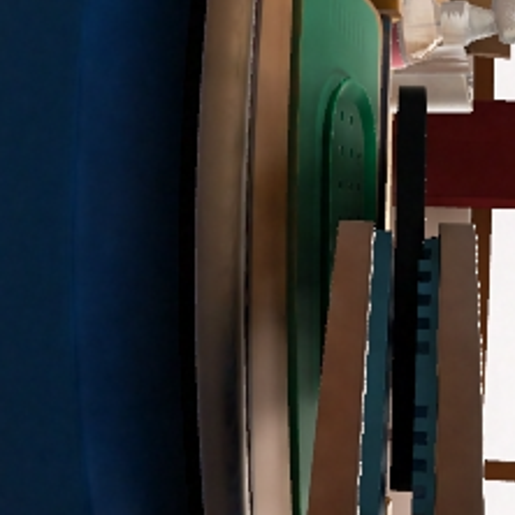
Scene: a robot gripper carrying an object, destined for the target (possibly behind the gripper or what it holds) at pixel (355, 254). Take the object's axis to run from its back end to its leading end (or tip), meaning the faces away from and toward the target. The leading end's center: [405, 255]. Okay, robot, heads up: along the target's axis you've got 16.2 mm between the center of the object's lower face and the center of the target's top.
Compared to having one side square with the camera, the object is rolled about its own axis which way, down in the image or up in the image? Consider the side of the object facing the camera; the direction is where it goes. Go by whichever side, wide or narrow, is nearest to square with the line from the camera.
Down

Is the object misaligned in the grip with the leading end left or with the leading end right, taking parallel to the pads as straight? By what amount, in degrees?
Hard to tell from this view: somewhere between 119° left and 86° left. I'd look again from closer, or from another side.

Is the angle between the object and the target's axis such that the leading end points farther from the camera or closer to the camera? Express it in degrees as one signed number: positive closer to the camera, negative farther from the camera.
9

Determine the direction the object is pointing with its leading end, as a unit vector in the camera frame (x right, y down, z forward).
[-1.00, -0.03, 0.05]

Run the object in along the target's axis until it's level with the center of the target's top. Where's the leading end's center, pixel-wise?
[352, 253]
